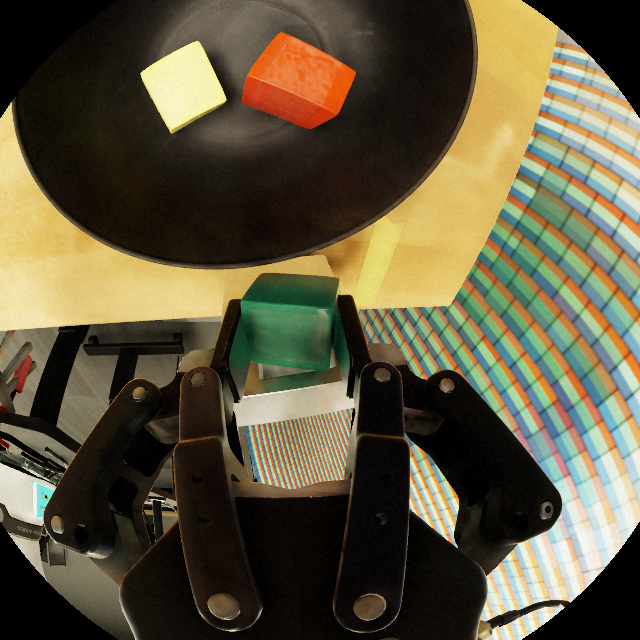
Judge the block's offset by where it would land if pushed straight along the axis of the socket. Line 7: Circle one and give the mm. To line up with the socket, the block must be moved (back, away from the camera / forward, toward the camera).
Back, away from the camera, 3.3 mm
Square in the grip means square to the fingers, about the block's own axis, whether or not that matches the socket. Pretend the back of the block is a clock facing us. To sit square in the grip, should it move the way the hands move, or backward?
It should move backward, 10.1°.
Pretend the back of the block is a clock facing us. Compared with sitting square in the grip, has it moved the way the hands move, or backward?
It has moved the way the hands move, 10.1°.
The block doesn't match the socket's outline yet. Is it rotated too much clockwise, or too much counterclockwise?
It's rotated too much clockwise.
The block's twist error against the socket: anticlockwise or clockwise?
The twist error is clockwise.
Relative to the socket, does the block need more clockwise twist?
No.
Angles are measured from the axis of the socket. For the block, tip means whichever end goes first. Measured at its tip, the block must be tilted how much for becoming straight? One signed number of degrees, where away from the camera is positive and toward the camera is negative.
+9.9°
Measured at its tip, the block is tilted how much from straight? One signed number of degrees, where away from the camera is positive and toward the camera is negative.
-9.9°
